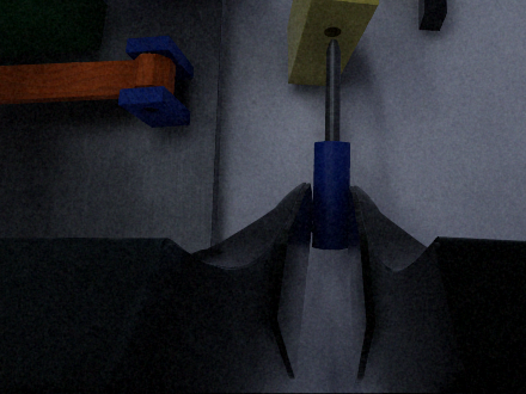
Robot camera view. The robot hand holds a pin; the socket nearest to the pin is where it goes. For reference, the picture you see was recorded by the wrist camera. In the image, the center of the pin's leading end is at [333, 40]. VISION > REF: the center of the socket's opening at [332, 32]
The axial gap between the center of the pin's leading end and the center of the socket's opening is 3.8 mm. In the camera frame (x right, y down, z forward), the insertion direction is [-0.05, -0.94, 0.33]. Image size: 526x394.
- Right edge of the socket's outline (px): [341, 31]
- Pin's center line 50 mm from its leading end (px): [332, 160]
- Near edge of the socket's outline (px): [332, 26]
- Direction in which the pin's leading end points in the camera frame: [0.01, -0.99, 0.16]
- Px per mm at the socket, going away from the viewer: 1.4
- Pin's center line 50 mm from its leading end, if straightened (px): [341, 156]
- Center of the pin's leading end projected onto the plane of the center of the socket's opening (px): [333, 32]

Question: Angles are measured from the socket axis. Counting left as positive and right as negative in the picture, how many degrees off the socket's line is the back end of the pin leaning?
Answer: 4.2°

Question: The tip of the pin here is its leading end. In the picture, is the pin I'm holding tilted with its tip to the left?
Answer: No

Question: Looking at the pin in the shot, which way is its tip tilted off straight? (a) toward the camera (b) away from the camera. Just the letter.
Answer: a
